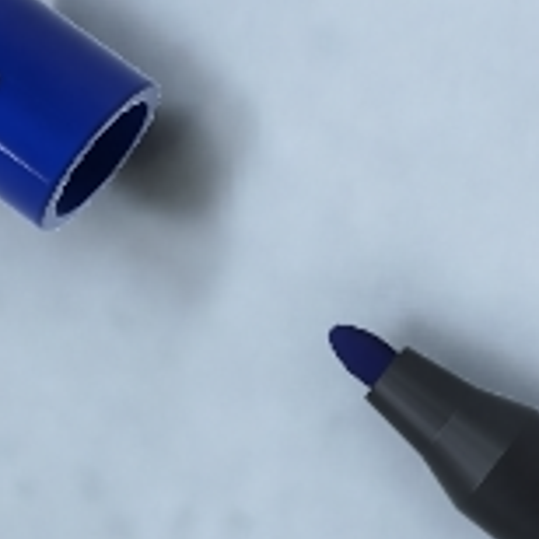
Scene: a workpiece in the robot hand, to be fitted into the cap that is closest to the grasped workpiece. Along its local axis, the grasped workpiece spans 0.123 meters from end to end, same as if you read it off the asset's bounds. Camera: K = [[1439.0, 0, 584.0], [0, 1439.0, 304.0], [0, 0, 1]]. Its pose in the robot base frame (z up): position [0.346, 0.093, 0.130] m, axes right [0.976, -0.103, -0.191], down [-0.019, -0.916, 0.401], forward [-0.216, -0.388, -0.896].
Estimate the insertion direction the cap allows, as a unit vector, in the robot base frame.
[-0.75, 0.67, 0.00]
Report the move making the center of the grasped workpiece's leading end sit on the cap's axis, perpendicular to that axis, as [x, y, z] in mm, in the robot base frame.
[1.4, 1.6, 2.8]
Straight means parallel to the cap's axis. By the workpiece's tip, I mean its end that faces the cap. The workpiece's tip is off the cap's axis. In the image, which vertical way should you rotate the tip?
Down
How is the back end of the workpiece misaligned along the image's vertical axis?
Tilted down
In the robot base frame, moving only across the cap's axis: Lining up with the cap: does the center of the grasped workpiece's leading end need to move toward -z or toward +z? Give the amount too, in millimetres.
+z, 2.8 mm
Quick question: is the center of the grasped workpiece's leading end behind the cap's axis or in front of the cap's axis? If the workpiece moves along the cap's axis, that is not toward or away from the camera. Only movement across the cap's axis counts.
behind
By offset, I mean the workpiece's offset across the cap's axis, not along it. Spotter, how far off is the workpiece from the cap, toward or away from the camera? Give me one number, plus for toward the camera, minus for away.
-3.5 mm
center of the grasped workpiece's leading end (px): (330, 328)
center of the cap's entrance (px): (102, 158)
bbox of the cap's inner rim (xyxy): [55, 101, 147, 215]
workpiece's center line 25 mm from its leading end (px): (527, 482)
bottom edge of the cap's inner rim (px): (57, 215)
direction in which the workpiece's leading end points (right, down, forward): [-0.78, -0.62, -0.03]
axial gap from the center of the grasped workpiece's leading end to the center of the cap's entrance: 26.8 mm
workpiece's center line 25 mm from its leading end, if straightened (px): (531, 474)
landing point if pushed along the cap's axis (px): (107, 165)
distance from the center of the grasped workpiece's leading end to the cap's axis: 3.5 mm
